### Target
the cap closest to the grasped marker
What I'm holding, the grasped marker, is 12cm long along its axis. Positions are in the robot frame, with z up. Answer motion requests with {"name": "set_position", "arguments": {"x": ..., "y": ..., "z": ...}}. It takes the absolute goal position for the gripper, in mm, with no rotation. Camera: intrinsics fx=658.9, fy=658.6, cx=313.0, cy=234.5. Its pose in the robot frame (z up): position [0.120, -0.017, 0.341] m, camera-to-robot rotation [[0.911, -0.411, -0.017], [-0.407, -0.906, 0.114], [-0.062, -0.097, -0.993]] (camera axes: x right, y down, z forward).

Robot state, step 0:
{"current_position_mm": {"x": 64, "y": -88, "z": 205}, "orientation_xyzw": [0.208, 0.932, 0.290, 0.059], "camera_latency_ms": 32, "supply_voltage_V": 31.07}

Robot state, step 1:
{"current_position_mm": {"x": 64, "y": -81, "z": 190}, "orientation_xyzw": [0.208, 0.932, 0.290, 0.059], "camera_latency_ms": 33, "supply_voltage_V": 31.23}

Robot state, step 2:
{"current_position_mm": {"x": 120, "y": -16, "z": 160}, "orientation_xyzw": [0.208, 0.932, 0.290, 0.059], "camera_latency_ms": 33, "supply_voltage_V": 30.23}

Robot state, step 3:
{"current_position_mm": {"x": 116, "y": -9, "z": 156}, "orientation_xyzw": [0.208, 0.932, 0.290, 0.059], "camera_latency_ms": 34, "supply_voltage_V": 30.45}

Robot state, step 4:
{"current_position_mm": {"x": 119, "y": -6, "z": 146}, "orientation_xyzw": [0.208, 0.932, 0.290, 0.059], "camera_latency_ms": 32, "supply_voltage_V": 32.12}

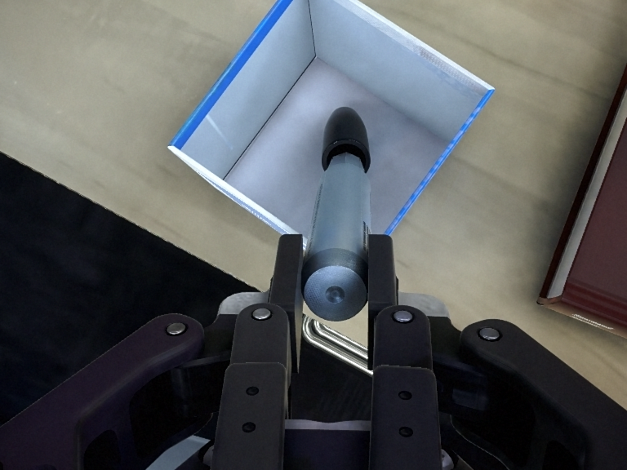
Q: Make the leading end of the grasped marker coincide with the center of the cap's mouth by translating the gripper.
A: {"name": "set_position", "arguments": {"x": 121, "y": -1, "z": 139}}

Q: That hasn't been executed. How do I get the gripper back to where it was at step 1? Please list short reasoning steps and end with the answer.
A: Now at {"x": 119, "y": -6, "z": 146}
Move by {"x": -55, "y": -75, "z": 44}
x: 119 - 55 = 64
y: -6 - 75 = -81
z: 146 + 44 = 190
Final answer: {"name": "set_position", "arguments": {"x": 64, "y": -81, "z": 190}}
